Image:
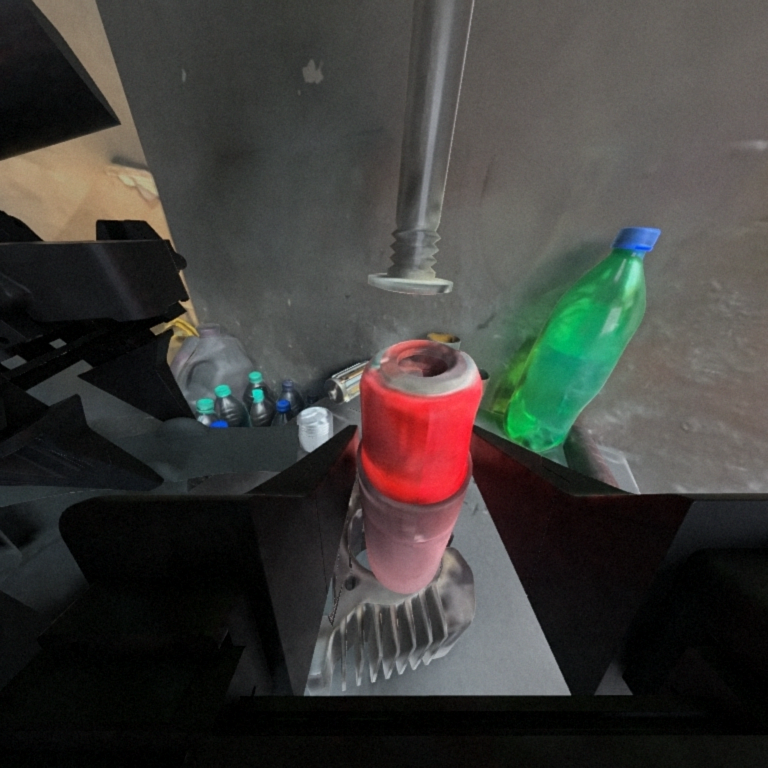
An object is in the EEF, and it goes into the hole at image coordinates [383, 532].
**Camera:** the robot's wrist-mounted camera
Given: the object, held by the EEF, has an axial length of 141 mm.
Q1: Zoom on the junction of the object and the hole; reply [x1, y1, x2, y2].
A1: [130, 280, 570, 720]
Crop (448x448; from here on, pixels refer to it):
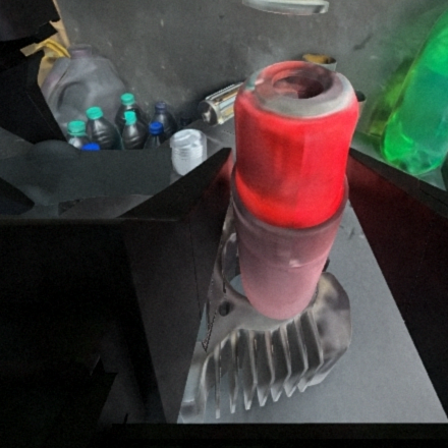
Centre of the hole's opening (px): (258, 257)
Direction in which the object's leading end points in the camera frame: [0.00, 0.81, 0.59]
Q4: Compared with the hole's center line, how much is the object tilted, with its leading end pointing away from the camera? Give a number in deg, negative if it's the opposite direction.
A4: 6
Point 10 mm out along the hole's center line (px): (259, 248)
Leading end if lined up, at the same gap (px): (258, 253)
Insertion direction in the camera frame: [-0.08, 0.85, 0.51]
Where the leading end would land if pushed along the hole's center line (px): (277, 276)
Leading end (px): (278, 272)
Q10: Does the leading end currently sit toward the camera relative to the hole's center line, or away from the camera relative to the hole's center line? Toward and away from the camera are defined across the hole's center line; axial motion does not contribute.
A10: Toward
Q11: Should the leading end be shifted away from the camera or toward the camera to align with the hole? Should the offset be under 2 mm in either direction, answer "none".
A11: Away
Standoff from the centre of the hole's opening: 4.5 mm
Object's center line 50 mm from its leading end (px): (282, 233)
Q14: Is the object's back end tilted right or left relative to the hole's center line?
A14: Left
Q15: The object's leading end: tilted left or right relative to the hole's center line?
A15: Right
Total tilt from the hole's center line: 7°
